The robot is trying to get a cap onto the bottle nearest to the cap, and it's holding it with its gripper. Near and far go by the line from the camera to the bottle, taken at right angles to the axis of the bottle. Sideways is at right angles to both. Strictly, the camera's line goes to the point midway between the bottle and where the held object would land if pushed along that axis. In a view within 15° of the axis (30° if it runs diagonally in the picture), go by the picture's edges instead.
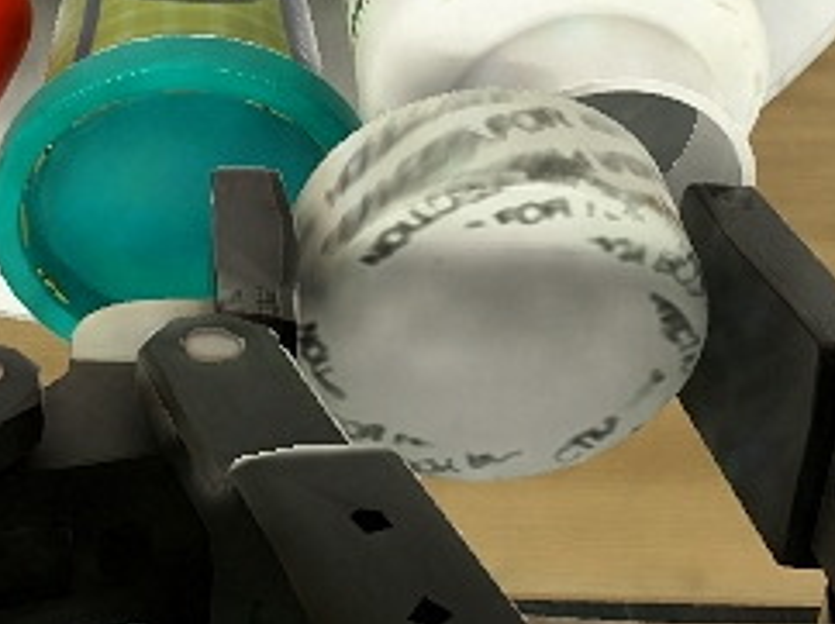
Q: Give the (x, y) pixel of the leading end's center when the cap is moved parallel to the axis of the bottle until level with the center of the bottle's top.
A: [471, 217]
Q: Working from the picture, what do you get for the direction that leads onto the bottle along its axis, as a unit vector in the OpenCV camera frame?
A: [0.02, -0.59, 0.81]
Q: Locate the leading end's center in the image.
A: [475, 233]
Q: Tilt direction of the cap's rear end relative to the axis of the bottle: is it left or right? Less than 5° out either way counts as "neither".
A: neither
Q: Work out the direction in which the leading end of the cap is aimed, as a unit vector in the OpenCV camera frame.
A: [0.03, -0.59, 0.81]
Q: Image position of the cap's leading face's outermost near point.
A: [426, 88]
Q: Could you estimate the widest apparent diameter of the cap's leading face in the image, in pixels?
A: 380
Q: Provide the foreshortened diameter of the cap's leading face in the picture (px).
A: 284
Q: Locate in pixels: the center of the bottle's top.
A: [602, 204]
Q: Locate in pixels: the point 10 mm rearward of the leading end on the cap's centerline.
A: [489, 298]
